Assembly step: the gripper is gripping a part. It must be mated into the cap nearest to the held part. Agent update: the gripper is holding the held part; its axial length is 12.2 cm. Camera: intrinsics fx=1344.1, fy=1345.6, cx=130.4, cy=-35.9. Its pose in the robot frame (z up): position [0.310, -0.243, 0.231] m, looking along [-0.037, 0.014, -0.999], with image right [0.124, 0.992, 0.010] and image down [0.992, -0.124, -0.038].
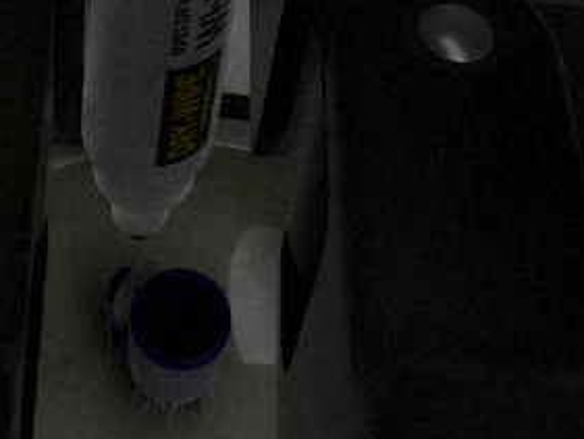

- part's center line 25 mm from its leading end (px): (146, 144)
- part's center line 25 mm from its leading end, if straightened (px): (143, 159)
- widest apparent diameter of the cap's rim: 87 px
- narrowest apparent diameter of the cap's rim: 84 px

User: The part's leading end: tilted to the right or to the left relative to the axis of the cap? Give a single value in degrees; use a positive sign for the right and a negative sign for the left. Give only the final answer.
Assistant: 0

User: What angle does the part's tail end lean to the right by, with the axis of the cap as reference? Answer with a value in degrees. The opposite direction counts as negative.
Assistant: 0
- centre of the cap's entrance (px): (180, 317)

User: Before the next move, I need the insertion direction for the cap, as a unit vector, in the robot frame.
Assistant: [0.48, -0.07, -0.87]
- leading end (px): (137, 234)

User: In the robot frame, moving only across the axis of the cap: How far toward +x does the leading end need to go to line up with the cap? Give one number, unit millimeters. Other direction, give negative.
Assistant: 1.8

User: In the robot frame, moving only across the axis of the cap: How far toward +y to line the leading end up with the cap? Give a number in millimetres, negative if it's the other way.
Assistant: 7.2
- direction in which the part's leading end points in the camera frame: [-0.04, 0.58, 0.81]
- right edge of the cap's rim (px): (223, 323)
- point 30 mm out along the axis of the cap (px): (192, 251)

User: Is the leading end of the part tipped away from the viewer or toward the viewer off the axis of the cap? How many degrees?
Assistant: 4° toward

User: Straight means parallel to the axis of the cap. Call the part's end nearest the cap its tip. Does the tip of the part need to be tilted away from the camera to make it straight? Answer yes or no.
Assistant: yes

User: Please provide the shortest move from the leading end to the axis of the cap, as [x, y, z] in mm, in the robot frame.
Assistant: [1.8, 7.2, 0.4]
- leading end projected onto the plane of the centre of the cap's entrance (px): (132, 311)

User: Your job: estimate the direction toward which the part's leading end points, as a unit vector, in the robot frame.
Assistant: [0.54, -0.10, -0.83]
